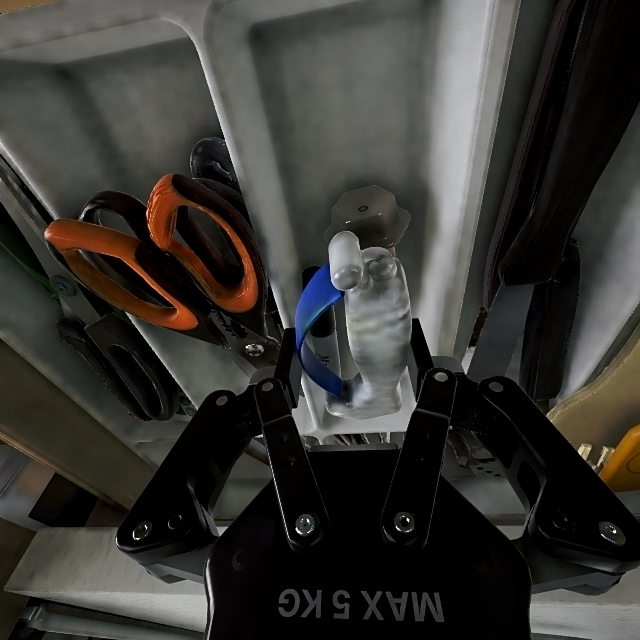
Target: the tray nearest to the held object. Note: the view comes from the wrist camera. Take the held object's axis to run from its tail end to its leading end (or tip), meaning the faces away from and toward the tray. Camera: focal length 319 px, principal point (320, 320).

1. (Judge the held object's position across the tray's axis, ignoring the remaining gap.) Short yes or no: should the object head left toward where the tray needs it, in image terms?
No

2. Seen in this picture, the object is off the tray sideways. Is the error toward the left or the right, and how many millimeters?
Toward the left, 9 mm

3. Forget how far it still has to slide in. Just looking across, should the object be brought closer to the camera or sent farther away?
closer

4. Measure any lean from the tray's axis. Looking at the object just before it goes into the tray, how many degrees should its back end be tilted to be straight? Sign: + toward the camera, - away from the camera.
+8°

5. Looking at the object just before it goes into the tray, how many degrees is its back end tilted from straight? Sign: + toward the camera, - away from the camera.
-8°

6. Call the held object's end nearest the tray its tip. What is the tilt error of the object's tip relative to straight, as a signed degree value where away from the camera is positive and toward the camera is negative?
-8°
